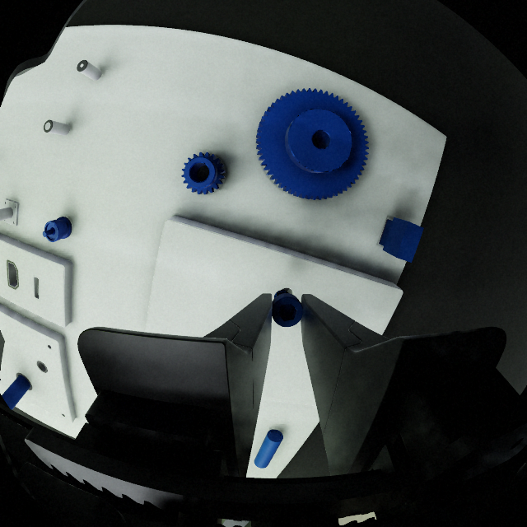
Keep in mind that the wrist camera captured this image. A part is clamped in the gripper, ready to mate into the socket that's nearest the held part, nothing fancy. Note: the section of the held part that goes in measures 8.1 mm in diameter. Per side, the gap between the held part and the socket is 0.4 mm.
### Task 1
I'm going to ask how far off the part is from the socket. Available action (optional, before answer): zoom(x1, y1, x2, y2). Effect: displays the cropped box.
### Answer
zoom(240, 260, 340, 360)
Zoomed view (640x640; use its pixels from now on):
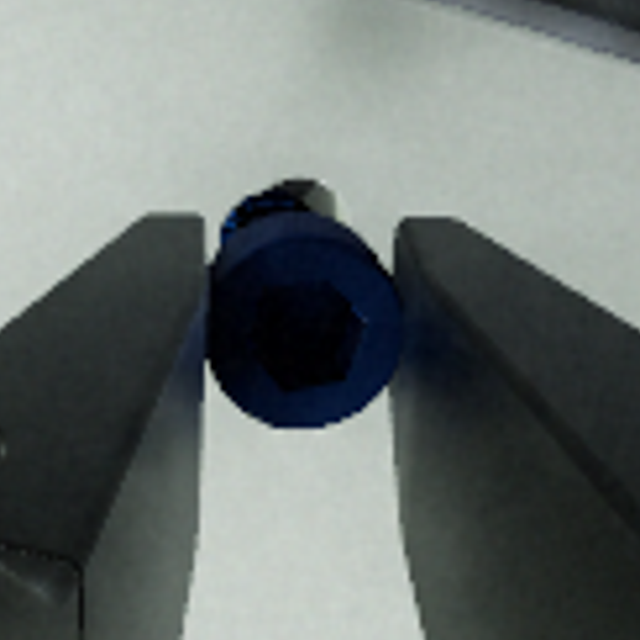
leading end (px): [269, 240]
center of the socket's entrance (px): [296, 226]
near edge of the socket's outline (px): [281, 182]
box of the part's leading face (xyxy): [218, 189, 321, 290]
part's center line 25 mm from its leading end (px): [300, 321]
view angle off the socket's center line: 26 degrees
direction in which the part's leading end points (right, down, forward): [-0.01, -0.08, 1.00]
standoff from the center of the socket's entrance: 15.8 mm
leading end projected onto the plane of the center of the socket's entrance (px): [244, 163]

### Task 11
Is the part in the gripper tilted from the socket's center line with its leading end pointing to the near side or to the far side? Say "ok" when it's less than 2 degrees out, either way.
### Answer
far side

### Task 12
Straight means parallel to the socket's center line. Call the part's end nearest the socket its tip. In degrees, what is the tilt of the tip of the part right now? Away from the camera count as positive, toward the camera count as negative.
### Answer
+13°

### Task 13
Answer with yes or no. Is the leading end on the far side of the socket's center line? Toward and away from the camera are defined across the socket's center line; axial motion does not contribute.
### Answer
no

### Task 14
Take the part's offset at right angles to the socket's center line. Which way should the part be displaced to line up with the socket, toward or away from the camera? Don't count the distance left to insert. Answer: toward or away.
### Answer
away
